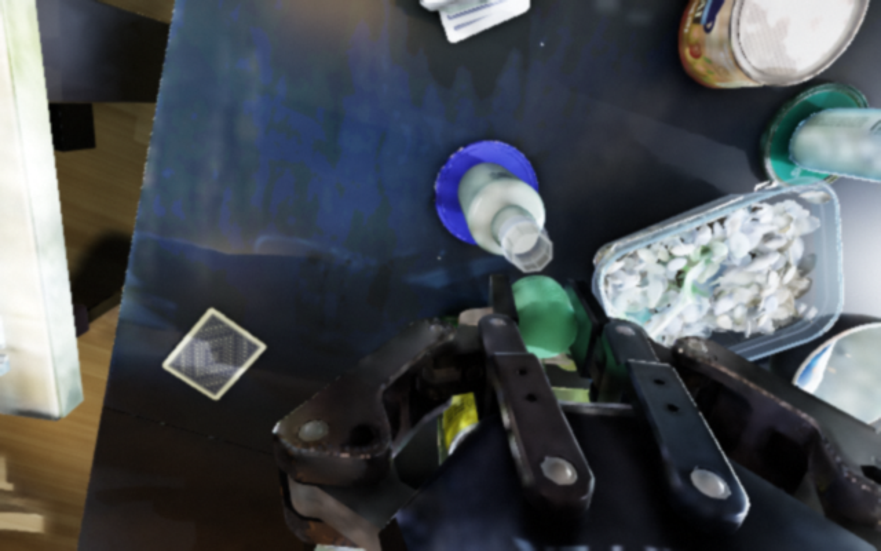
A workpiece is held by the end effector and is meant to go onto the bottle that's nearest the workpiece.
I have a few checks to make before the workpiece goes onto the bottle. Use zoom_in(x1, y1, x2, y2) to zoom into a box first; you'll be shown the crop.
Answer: zoom_in(420, 220, 570, 370)
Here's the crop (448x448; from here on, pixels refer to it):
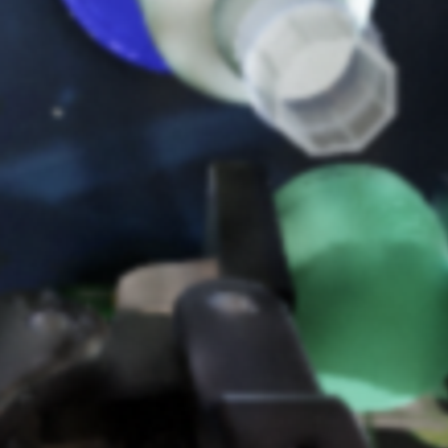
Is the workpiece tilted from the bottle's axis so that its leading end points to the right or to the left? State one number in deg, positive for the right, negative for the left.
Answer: 6
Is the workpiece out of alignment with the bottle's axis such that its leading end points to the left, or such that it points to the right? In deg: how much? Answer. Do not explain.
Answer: 6° right
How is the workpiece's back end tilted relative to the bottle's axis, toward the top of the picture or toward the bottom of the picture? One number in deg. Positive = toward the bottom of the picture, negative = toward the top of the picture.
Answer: 2
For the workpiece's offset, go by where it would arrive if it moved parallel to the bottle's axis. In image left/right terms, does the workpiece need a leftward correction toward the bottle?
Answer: No
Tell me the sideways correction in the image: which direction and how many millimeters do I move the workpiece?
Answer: Right, 7.2 mm
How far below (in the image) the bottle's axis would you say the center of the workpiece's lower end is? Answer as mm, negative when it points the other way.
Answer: 9.0
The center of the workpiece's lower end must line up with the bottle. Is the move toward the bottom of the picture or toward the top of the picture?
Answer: Up
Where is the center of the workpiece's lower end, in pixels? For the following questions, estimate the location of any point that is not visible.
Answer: (342, 247)
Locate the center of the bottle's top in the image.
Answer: (335, 97)
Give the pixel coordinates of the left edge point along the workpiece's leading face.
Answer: (249, 244)
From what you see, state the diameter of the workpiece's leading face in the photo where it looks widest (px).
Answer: 188
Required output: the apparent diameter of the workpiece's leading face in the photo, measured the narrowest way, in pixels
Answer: 161
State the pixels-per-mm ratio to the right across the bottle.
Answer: 6.2
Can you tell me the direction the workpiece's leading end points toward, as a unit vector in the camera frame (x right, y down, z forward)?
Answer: [0.06, -0.41, 0.91]
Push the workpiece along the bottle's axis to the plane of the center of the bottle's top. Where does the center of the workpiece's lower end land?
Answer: (287, 149)
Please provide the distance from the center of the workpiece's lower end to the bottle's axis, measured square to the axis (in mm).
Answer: 11.5
